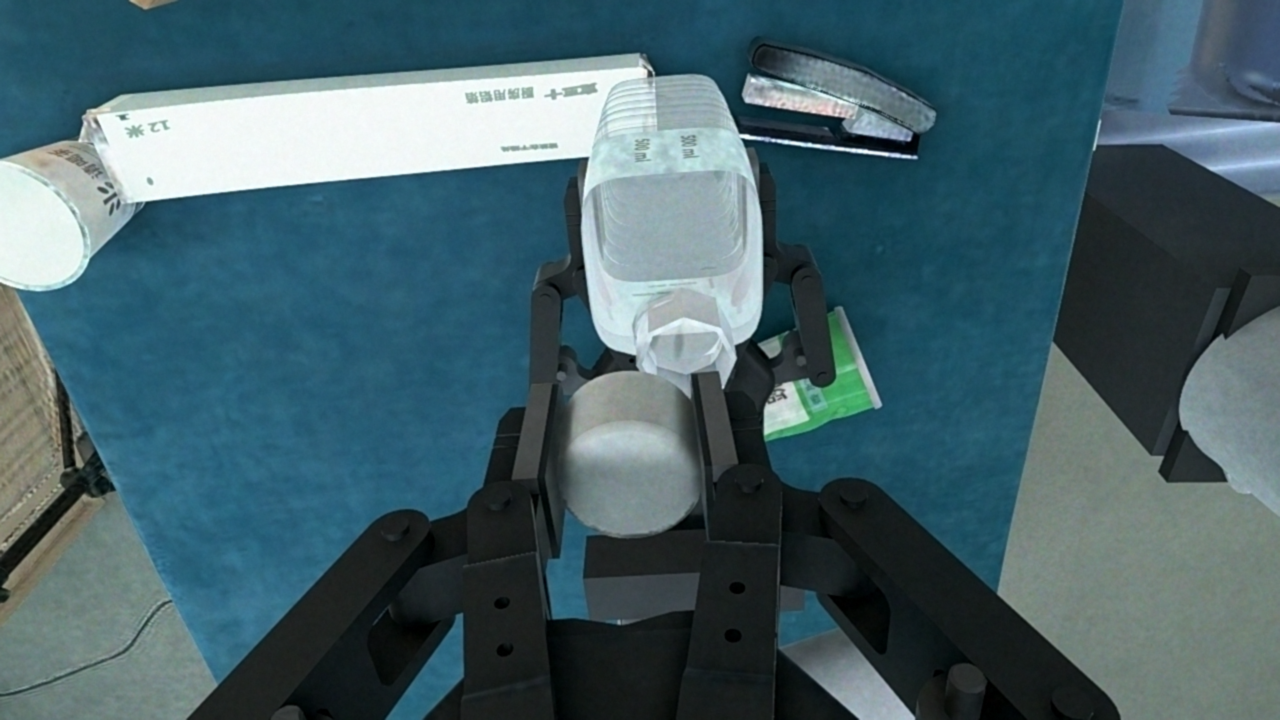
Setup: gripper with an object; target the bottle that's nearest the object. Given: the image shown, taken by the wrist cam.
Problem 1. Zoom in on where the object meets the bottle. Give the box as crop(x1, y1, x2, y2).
crop(420, 290, 790, 660)
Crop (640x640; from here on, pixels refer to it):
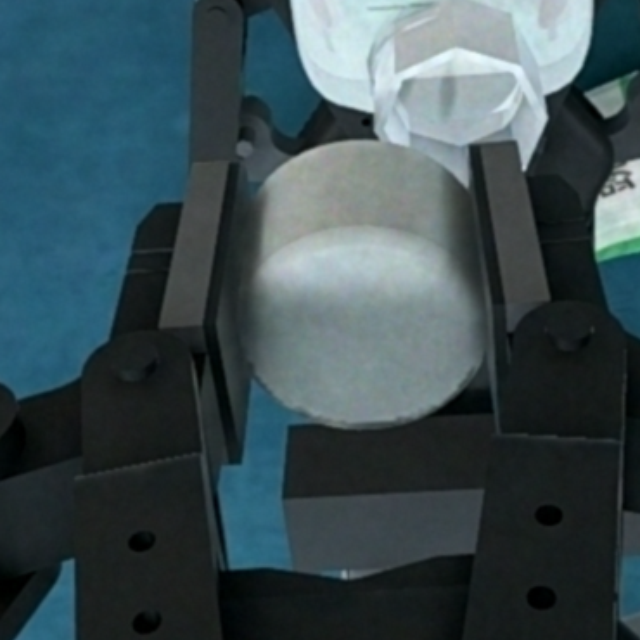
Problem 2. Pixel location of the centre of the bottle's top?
(460, 124)
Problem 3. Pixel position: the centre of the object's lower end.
(362, 239)
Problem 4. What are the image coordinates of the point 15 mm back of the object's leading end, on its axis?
(362, 309)
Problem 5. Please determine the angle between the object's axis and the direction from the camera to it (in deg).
36
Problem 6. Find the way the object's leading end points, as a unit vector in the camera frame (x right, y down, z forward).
[-0.01, -0.52, 0.86]
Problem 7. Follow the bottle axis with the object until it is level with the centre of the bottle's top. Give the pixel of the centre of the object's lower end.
(365, 130)
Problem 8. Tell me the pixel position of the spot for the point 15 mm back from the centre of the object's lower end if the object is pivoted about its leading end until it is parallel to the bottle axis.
(360, 309)
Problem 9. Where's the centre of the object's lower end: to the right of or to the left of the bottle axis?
Left
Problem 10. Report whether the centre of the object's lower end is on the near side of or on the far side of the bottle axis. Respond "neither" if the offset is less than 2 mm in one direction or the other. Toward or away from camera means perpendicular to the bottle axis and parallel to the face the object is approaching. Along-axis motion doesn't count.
neither
